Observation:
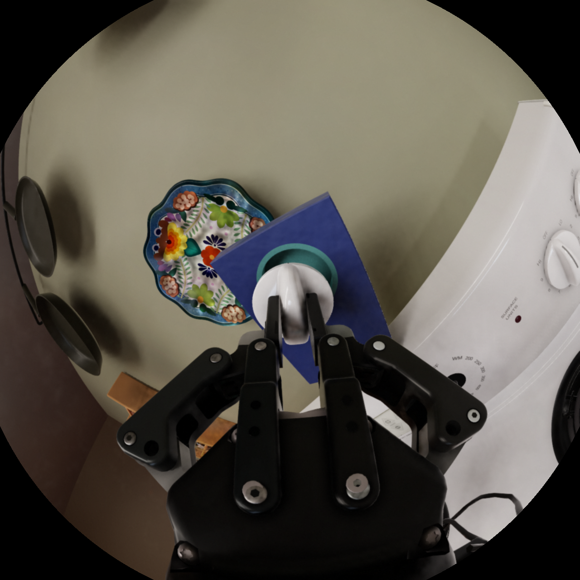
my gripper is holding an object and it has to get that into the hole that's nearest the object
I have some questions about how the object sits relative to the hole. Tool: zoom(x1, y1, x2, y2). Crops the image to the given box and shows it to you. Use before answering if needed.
zoom(240, 230, 370, 360)
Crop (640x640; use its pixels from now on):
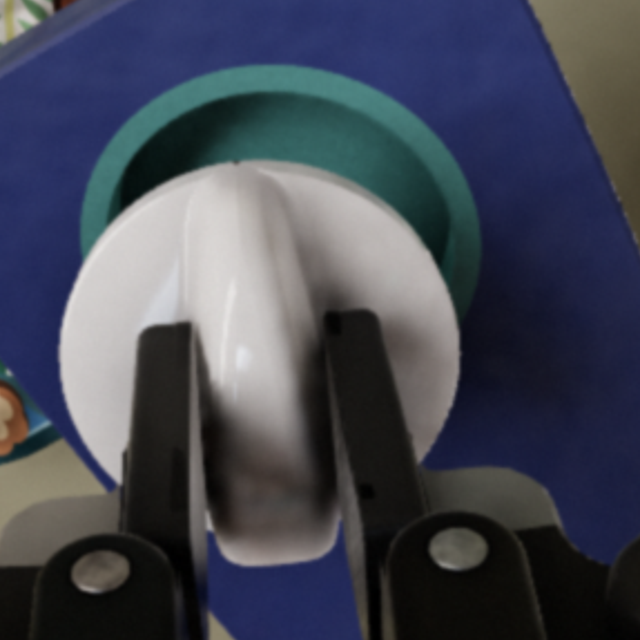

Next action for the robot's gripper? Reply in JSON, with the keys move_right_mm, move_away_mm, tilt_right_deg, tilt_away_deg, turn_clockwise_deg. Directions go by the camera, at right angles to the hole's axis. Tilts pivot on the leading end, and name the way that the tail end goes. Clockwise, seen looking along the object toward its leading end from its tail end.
{"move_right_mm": 0.5, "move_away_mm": -0.3, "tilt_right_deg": -5, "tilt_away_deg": 12, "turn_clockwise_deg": 0}
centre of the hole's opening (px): (278, 255)
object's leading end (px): (259, 350)
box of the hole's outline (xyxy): [105, 91, 453, 395]
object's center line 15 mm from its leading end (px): (261, 403)
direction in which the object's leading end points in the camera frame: [0.00, -0.37, 0.93]
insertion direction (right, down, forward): [0.10, -0.54, 0.84]
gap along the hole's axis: 24 mm
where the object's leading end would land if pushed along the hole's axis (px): (274, 257)
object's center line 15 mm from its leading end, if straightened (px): (247, 423)
